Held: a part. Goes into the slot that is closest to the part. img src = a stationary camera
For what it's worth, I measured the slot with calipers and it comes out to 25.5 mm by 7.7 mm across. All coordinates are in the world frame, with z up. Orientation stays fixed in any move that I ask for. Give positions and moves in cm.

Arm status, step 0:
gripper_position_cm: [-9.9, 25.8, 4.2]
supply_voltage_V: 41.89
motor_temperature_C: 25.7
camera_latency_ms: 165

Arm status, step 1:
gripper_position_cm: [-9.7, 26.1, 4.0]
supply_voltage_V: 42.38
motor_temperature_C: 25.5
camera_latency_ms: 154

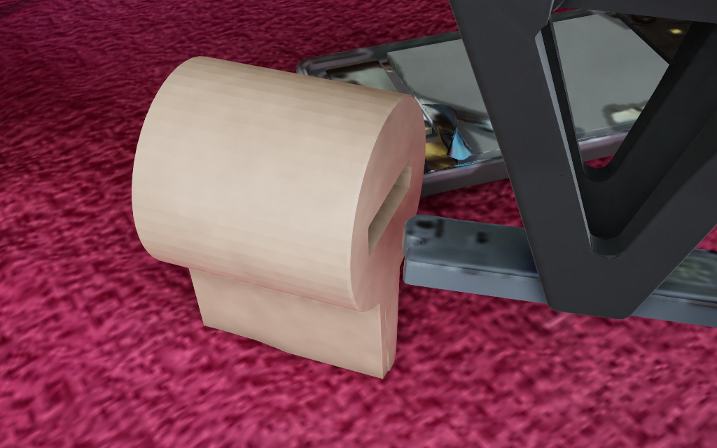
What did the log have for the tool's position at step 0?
[-9.9, 25.8, 4.2]
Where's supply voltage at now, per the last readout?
42.38 V
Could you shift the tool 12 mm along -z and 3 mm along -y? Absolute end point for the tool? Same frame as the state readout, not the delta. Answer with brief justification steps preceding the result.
Now at [-9.7, 26.1, 4.0]
Move by [0.0, -0.3, -1.2]
x: -9.7 + 0.0 = -9.7
y: 26.1 - 0.3 = 25.8
z: 4.0 - 1.2 = 2.8
=> [-9.7, 25.8, 2.8]
